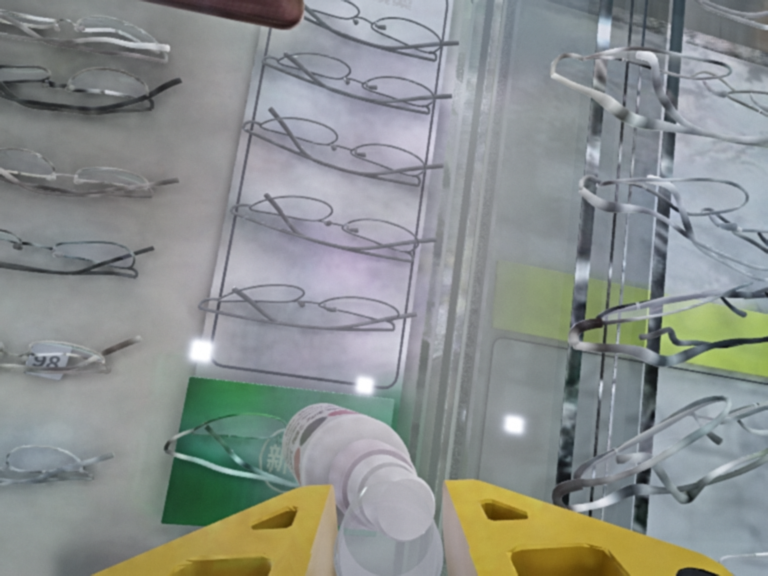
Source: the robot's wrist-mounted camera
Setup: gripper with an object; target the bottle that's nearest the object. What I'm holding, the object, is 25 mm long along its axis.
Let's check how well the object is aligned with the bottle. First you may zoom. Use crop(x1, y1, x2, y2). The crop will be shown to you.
crop(260, 336, 500, 576)
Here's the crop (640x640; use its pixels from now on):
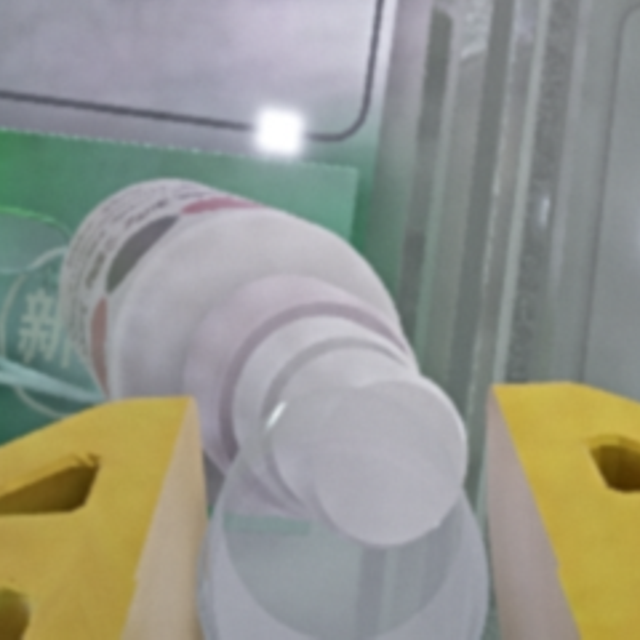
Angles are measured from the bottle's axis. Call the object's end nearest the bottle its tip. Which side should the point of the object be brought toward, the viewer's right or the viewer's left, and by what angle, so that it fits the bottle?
The viewer's left, 14°
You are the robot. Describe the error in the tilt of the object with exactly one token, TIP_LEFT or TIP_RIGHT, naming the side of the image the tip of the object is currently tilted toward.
TIP_RIGHT
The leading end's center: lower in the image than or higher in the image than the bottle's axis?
Lower
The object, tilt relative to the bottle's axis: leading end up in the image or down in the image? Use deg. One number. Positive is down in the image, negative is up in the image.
5
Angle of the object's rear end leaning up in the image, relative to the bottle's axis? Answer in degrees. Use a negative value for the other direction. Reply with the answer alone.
5
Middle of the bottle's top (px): (389, 461)
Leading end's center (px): (342, 511)
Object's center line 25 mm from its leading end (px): (342, 587)
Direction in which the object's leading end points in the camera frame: [0.01, 0.22, 0.98]
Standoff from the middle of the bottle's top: 5.8 mm
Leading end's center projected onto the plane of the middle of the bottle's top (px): (323, 492)
